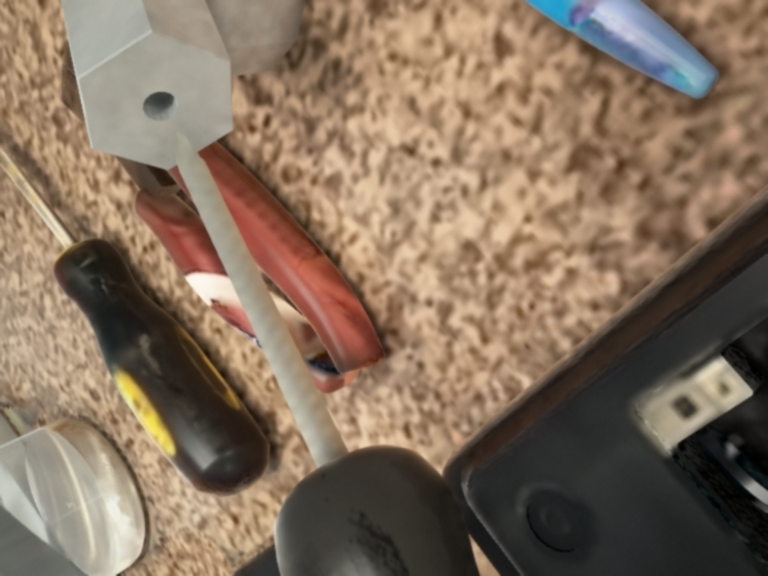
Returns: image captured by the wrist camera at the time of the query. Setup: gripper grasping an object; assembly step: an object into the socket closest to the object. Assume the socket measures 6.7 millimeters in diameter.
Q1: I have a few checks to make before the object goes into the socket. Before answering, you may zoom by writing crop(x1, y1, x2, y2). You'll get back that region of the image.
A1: crop(70, 70, 300, 300)
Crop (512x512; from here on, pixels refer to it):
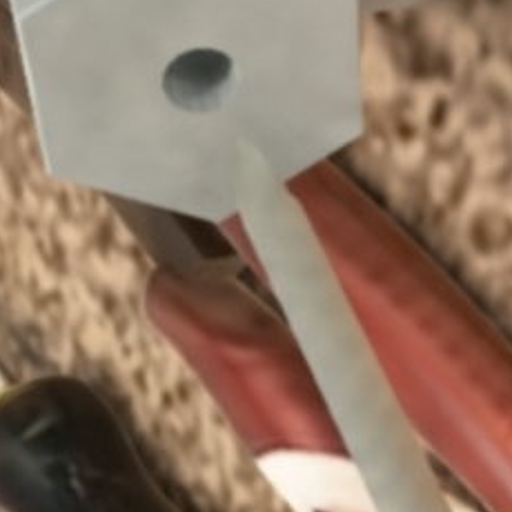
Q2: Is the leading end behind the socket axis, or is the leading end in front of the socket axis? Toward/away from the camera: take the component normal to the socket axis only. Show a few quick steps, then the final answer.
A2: Leading end at (236, 141), socket at (201, 81)
Gap along the axis ≈ 4.8 mm
Pushed straight in, it lands at (226, 108)
Its miss has a component of 32.9 px away from the viewer
Scale that way ≈ 9.61 px/mm
Offset = 32.9 / 9.61 = 3.4 mm
Answer: Behind
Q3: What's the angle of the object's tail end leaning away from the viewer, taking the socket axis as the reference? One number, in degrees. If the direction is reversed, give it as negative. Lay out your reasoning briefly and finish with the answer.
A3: If it were straight, the object would be seen about 38° from end-on
It's seen about 42° from end-on
Its tail end leans 42 - 38 = 4° away from the viewer, so its leading end points toward the viewer
Answer: 4
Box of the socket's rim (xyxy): [162, 48, 240, 113]
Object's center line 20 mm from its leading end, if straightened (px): (285, 293)
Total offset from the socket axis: 3.7 mm
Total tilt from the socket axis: 7°
